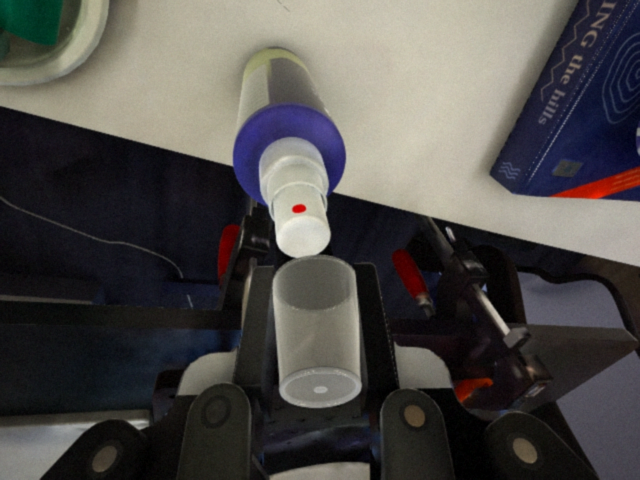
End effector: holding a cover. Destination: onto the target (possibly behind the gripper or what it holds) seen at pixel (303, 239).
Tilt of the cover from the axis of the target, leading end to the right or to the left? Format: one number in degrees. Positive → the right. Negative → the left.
+6
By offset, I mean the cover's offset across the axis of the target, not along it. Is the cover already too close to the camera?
No
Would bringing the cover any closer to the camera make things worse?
No
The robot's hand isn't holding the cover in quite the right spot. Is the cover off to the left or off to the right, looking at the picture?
It's off to the right.
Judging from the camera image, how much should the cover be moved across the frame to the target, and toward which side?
0.9 mm toward the left
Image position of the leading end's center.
(315, 285)
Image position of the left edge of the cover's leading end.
(273, 289)
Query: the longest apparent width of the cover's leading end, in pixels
86 px
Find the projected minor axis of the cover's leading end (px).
56 px
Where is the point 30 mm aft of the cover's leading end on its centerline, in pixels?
(320, 384)
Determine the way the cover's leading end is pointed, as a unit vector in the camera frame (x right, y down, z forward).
[-0.05, -0.66, 0.75]
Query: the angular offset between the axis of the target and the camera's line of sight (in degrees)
40 degrees
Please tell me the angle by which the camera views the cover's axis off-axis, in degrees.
49 degrees
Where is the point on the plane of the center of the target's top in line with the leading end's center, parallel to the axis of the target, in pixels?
(309, 254)
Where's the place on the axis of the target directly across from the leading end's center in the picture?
(309, 269)
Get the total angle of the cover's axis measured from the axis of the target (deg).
6 degrees
